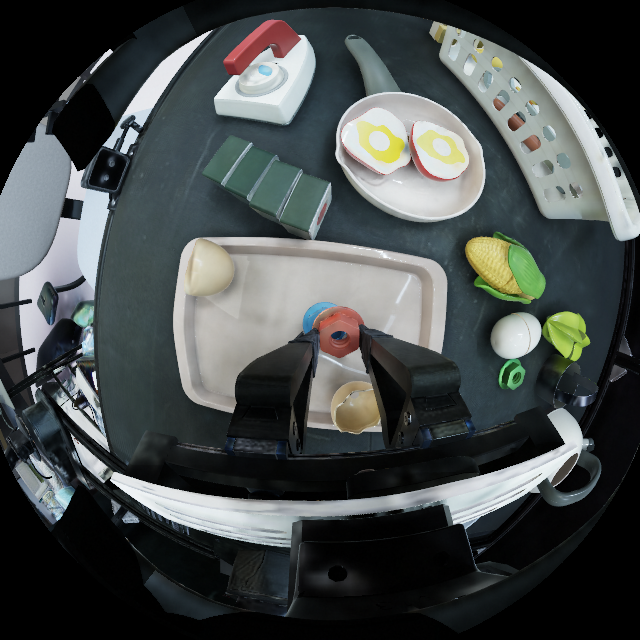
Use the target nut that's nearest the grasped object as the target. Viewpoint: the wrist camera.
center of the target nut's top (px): (324, 327)
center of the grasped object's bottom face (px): (338, 330)
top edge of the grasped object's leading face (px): (339, 305)
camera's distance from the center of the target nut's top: 16.9 cm
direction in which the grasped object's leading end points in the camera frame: [0.02, -0.44, 0.90]
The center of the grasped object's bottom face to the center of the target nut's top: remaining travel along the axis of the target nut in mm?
Hard to tell when looking along the axis: about 12 to 30 mm. A look from the side would settle it.
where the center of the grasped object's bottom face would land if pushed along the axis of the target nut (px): (337, 325)
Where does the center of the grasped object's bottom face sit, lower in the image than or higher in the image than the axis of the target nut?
higher
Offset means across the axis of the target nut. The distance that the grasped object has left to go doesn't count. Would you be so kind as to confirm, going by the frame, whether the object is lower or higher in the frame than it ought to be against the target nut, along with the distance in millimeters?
Higher, 1.6 mm
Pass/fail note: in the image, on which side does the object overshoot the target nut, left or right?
Right
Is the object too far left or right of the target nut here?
right
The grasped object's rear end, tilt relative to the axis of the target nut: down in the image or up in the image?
down
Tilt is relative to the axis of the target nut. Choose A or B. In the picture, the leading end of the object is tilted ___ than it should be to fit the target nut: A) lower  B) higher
B
